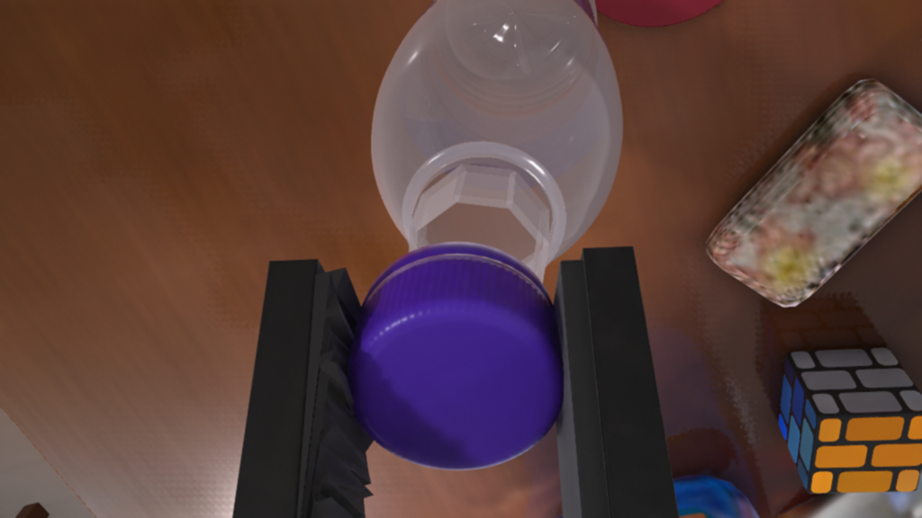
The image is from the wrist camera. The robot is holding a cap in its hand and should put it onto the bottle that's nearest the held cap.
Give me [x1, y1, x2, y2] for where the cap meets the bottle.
[310, 140, 660, 490]
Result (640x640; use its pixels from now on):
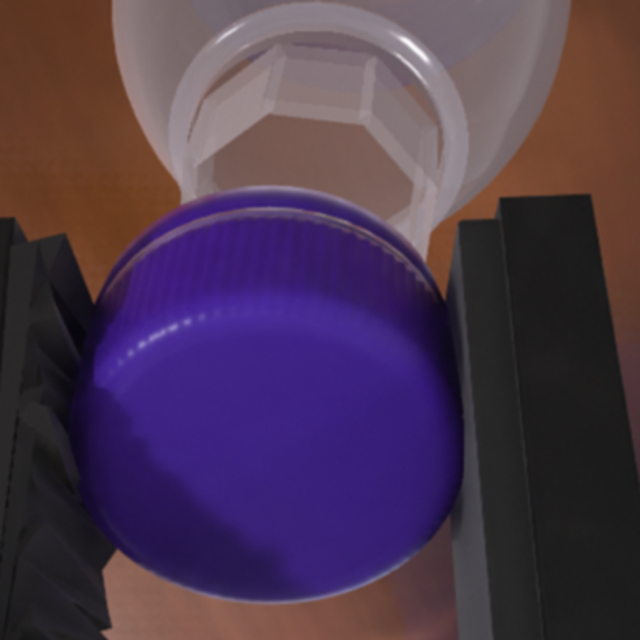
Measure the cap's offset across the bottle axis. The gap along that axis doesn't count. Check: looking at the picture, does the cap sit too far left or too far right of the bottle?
Too far left
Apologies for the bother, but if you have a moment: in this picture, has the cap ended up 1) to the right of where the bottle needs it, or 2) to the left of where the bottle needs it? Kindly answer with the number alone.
2
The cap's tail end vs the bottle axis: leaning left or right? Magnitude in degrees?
5° right
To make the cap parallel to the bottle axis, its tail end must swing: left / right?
Left
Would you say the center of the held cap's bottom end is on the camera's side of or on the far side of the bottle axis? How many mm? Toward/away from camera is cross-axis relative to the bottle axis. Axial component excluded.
4.0 mm to the far side
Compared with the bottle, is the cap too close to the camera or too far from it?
Too far
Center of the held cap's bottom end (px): [270, 339]
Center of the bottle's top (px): [305, 218]
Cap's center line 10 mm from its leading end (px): [269, 413]
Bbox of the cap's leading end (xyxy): [93, 183, 447, 475]
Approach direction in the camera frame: [0.10, -0.49, 0.87]
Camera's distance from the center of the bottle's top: 12.1 cm
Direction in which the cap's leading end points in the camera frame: [0.00, -0.50, 0.87]
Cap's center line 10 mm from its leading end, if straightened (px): [257, 412]
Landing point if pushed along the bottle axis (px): [285, 253]
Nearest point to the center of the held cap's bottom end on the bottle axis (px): [292, 302]
